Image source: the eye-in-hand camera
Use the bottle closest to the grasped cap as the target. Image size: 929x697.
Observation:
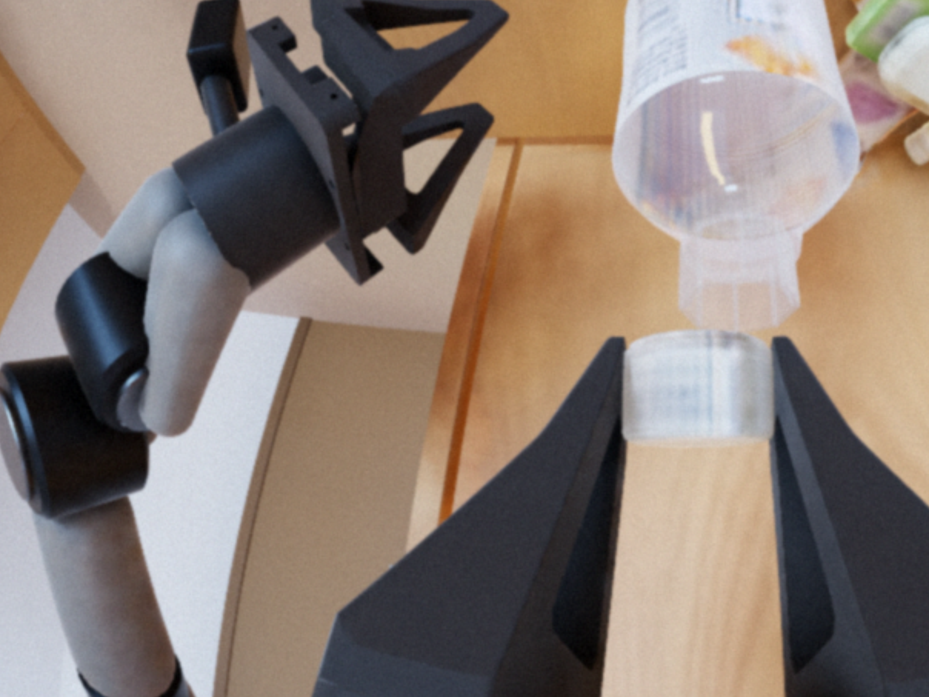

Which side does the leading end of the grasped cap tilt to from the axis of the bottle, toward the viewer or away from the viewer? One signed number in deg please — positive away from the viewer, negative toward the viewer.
-10.9

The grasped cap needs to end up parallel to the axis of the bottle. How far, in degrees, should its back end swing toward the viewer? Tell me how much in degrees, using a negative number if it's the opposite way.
10.9

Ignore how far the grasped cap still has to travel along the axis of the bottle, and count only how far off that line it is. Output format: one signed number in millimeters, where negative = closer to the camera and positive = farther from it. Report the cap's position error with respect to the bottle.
3

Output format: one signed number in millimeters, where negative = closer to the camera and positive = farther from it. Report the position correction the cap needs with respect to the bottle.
-3

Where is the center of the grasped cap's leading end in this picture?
[698, 346]

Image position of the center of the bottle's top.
[739, 308]

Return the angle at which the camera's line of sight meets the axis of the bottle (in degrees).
61.8°

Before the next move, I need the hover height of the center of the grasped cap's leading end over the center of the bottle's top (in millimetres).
7 mm

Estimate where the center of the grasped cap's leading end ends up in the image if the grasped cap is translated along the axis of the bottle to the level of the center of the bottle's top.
[698, 317]

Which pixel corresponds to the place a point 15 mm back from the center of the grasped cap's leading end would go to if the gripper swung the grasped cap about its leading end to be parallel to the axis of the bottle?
[697, 418]

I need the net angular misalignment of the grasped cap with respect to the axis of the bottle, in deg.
10.9°

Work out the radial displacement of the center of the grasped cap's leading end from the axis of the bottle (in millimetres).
9 mm
